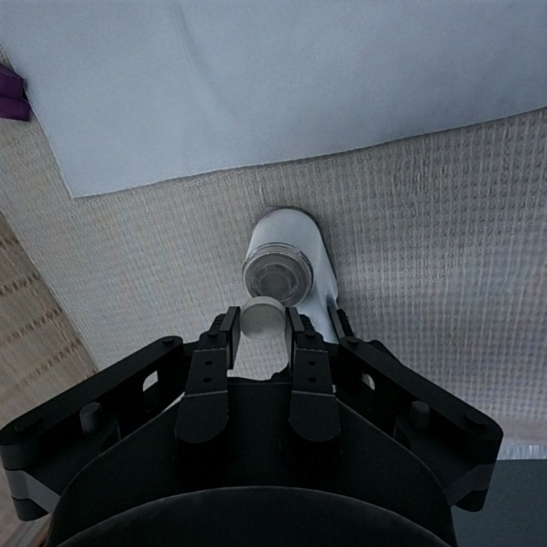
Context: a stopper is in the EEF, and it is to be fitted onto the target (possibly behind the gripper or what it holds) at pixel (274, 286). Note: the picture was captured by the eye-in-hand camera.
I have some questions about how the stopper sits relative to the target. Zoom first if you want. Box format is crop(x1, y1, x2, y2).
crop(210, 250, 310, 350)
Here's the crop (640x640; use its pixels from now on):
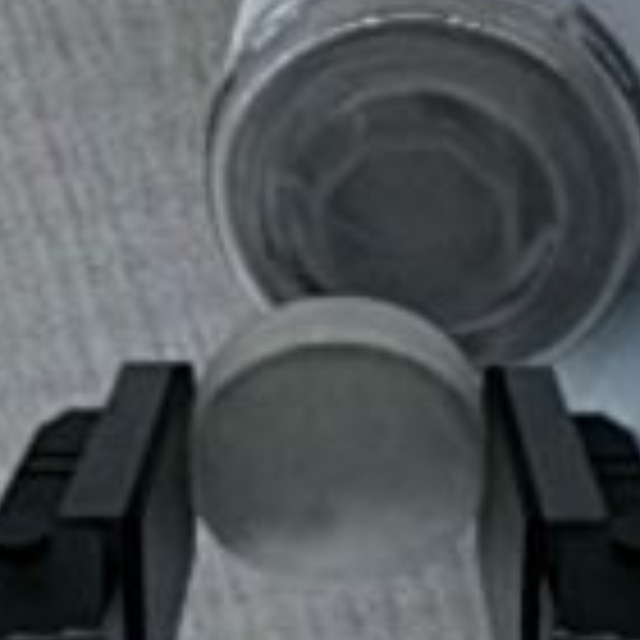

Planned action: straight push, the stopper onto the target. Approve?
No. Tilt the stopper's back end 10° to the left, pivoting on its leading end. Shift the stopper 1.7 mm to the right and 11.9 mm nearer to the camera. Then guide it straight on.

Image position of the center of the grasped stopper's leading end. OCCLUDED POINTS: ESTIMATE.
(338, 423)

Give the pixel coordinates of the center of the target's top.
(413, 233)

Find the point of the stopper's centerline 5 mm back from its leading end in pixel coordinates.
(337, 452)

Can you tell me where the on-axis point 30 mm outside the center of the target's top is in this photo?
(371, 374)

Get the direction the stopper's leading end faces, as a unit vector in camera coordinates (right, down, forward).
[-0.03, -0.42, 0.91]

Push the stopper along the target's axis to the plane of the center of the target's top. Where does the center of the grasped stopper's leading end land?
(372, 315)

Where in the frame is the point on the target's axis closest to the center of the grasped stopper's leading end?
(383, 334)

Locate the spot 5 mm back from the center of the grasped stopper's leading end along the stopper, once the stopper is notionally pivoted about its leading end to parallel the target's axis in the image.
(329, 451)
